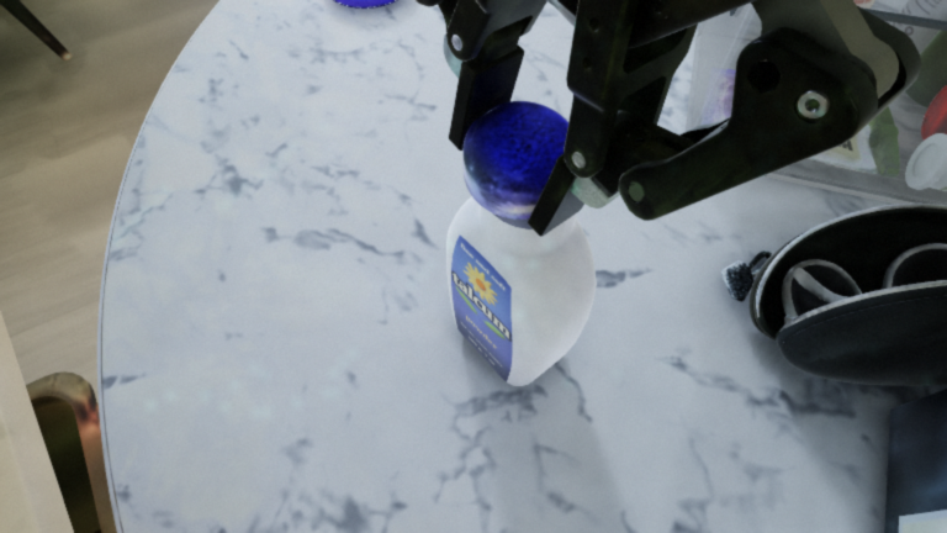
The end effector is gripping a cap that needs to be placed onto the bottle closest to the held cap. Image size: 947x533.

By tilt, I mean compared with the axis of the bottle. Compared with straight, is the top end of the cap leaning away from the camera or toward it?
Toward
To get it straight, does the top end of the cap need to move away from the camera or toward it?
Away
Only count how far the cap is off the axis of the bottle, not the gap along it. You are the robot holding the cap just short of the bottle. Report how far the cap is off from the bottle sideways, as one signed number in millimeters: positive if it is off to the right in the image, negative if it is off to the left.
-5.4 mm
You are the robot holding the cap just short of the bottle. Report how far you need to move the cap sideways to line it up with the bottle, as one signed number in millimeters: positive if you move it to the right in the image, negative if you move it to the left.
+5.4 mm
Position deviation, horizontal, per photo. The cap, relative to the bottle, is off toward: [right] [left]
Left
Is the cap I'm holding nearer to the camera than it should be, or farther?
It's farther than it should be.
